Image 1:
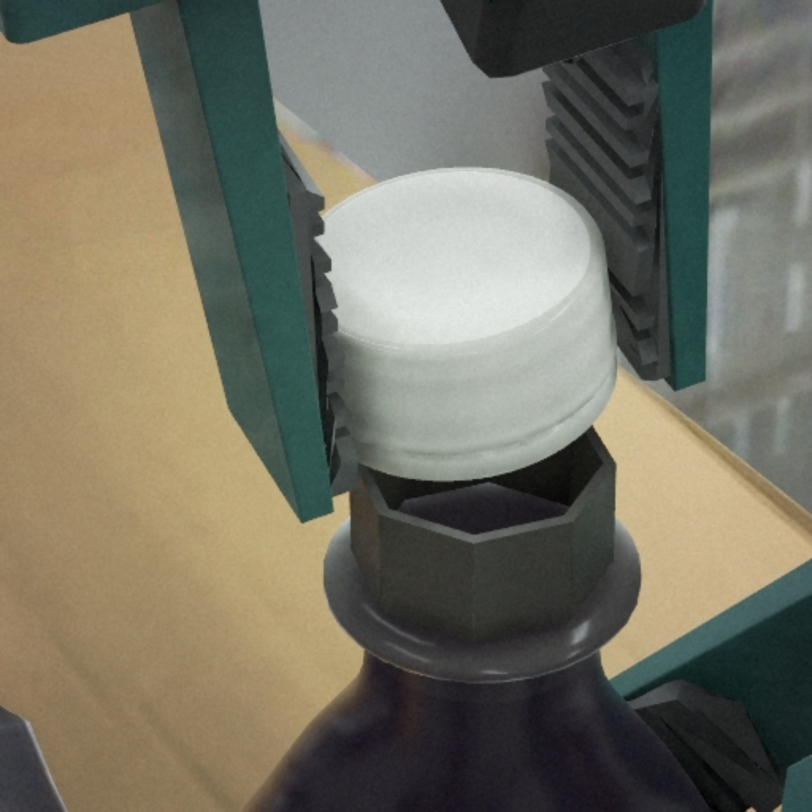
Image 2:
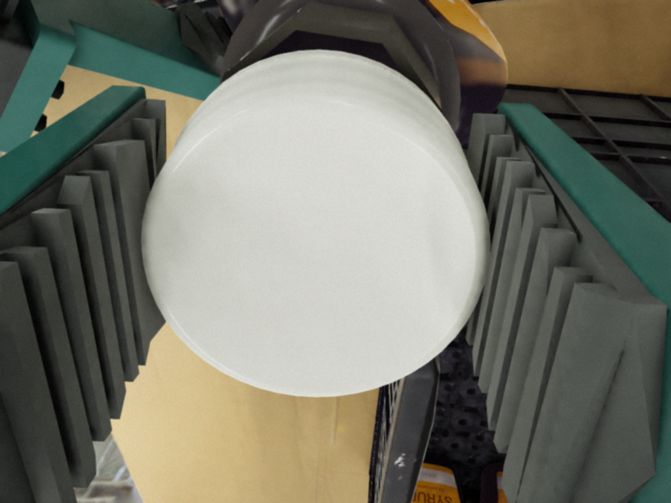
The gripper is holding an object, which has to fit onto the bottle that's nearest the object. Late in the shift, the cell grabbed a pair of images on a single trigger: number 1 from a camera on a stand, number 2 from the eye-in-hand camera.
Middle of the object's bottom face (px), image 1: [461, 381]
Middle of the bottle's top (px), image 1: [480, 457]
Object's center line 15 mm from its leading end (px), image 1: [448, 280]
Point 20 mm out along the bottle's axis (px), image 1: [482, 319]
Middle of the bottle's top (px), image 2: [326, 137]
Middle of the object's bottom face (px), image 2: [319, 195]
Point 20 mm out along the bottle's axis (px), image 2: [303, 195]
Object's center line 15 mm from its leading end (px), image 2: [316, 252]
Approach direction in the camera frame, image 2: [0.11, -0.48, 0.87]
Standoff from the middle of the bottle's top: 7.7 mm
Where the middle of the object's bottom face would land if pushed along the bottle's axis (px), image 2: [327, 173]
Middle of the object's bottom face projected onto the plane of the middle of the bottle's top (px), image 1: [461, 433]
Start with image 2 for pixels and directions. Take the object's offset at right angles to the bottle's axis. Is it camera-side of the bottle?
No.
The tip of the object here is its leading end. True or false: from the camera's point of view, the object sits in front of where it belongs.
False
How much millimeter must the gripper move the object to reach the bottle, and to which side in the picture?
1.7 mm to the left
